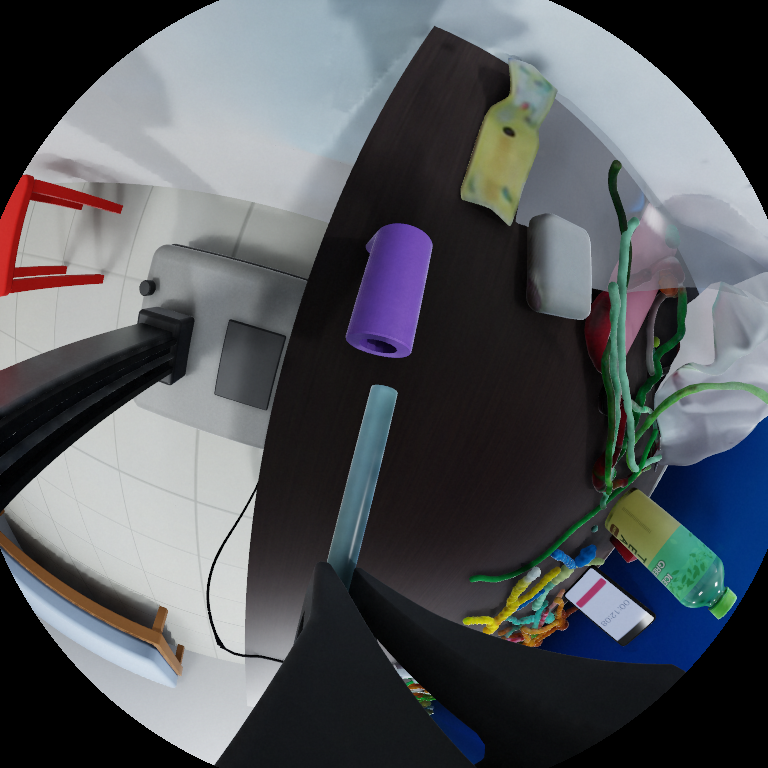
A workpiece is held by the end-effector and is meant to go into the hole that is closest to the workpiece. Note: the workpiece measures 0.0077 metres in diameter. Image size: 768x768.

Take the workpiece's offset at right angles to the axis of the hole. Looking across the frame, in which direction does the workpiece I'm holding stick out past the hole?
To the right.
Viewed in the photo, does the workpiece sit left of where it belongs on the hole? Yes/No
No
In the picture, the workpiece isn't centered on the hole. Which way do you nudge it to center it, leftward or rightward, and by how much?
Leftward, 4.7 mm
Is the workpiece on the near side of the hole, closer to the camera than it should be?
Yes
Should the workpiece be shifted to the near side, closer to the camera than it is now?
No
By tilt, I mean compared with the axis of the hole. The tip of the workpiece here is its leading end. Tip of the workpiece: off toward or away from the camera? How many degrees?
Away, 9°
